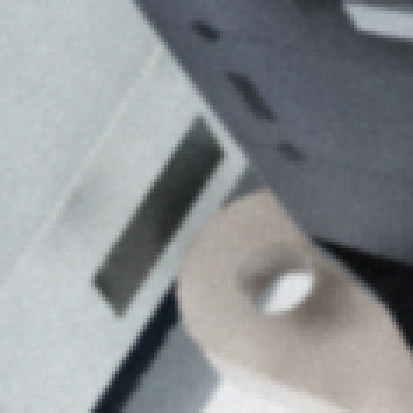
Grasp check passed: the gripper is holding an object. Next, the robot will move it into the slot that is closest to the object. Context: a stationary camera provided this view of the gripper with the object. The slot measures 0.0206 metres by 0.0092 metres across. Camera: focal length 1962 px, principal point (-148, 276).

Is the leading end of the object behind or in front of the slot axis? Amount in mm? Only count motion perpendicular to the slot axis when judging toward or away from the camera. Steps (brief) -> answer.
Leading end at (201, 256), slot at (160, 216)
Gap along the axis ≈ 5.6 mm
Pushed straight in, it lands at (156, 236)
Its miss has a component of 4.7 px away from the viewer
Scale that way ≈ 4.77 px/mm
Offset = 4.7 / 4.77 = 1.0 mm
Answer: Behind, 1.0 mm
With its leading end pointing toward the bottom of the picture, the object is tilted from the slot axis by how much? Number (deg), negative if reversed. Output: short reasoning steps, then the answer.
Leading end at (201, 256)
10 mm back along its center line: (288, 294)
If it were straight, that would be at (287, 294)
The difference has a component of 0.5 px toward the top of the picture
At about 10.42 px/mm, that's 0.5 / 10.42 = 0.0 mm
Its tail end leans asin(0.0 / 10) = 0° that way
Answer: 0
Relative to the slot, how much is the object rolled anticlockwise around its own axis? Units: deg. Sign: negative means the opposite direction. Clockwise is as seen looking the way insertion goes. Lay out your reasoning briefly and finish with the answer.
Across its leading end, its midline runs from (174, 300) to (228, 212)
Matched to the slot, that would run from (174, 299) to (228, 213)
So it's rolled about 0°
Answer: 0
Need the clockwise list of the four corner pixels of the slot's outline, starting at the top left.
(200, 110), (226, 154), (120, 320), (90, 281)
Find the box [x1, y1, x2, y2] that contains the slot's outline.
[90, 110, 226, 320]
